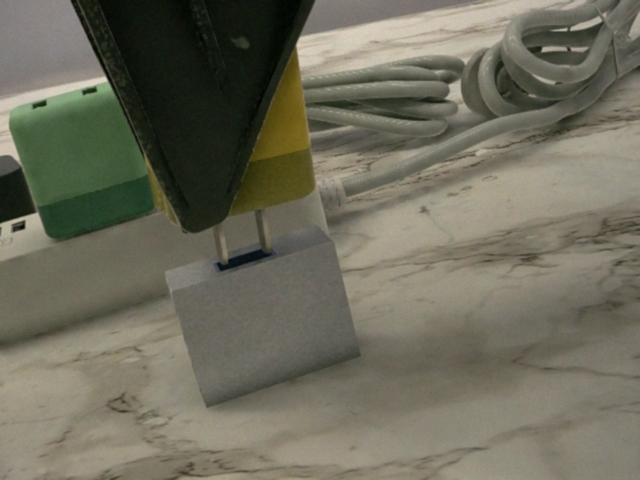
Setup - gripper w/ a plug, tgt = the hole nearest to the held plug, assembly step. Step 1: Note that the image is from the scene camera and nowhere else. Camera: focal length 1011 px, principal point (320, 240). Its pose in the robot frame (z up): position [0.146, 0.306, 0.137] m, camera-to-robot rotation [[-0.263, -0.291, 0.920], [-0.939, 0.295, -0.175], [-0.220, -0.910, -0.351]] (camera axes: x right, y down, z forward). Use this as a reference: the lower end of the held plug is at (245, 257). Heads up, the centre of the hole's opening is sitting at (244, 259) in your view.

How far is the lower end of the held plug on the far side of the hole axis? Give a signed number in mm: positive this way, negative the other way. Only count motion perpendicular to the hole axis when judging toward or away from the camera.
-2.1
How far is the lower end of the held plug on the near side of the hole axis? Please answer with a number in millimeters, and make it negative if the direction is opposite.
2.1
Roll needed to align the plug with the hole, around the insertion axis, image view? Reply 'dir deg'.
cw 7
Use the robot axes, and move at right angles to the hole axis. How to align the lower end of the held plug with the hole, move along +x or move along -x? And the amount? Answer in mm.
+x, 2.1 mm
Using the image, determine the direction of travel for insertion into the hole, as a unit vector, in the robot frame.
[0.00, 0.00, -1.00]
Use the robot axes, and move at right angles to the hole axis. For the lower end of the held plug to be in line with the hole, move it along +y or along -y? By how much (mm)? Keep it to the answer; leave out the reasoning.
+y, 0.2 mm
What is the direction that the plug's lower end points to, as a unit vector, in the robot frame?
[-0.01, 0.09, -1.00]
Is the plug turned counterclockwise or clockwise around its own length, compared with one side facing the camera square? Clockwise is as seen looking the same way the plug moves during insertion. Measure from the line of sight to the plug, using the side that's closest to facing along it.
counterclockwise
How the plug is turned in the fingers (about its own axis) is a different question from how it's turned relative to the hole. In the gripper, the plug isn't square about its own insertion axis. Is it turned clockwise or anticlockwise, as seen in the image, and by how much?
anticlockwise, 6°
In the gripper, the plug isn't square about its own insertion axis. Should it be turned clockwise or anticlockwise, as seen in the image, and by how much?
clockwise, 6°
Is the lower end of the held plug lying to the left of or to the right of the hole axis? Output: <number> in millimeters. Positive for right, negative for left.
0.4
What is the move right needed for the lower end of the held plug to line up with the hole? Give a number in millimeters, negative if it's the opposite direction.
-0.4
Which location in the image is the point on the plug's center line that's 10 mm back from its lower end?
(239, 224)
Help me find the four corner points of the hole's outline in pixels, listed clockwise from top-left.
(216, 263), (267, 247), (273, 255), (220, 271)
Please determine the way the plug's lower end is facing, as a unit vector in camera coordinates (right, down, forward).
[0.13, 0.94, 0.33]
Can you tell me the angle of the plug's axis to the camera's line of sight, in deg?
71 degrees
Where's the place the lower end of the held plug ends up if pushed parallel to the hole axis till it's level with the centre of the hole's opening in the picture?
(246, 261)
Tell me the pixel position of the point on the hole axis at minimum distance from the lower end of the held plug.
(243, 255)
